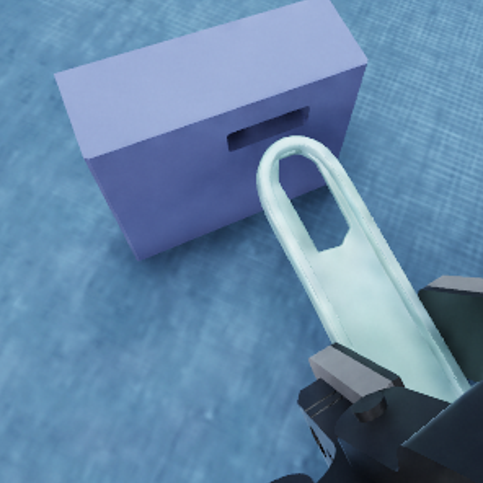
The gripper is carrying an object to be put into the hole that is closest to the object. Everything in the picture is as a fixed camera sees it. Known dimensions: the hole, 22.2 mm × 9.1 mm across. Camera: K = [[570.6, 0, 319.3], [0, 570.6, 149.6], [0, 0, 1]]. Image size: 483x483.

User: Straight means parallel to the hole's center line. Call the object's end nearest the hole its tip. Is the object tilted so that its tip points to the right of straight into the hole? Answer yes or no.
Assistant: no
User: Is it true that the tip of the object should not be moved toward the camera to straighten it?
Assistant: Yes
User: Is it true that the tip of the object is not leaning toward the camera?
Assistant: No
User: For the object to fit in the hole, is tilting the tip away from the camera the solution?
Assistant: Yes
